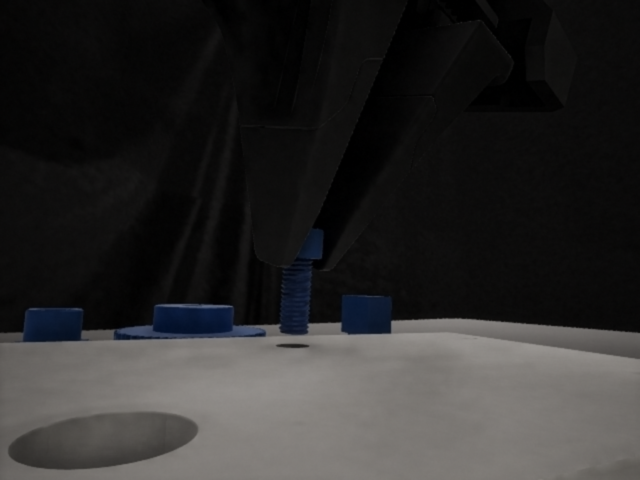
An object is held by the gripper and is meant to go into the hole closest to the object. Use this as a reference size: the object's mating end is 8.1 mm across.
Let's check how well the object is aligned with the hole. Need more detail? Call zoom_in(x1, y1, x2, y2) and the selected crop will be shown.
zoom_in(210, 220, 360, 370)
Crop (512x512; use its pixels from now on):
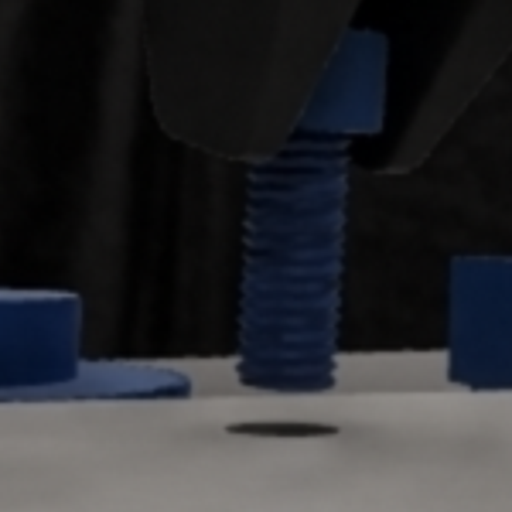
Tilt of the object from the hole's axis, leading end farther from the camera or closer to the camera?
farther
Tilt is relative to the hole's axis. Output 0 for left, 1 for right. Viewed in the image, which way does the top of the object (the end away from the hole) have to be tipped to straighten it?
0
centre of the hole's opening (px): (282, 428)
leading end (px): (284, 381)
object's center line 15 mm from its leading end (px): (298, 192)
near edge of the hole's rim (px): (282, 436)
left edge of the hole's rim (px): (225, 427)
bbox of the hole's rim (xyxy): [225, 421, 339, 436]
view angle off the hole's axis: 83°
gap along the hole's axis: 3.6 mm
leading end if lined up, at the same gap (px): (284, 381)
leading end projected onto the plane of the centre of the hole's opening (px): (283, 427)
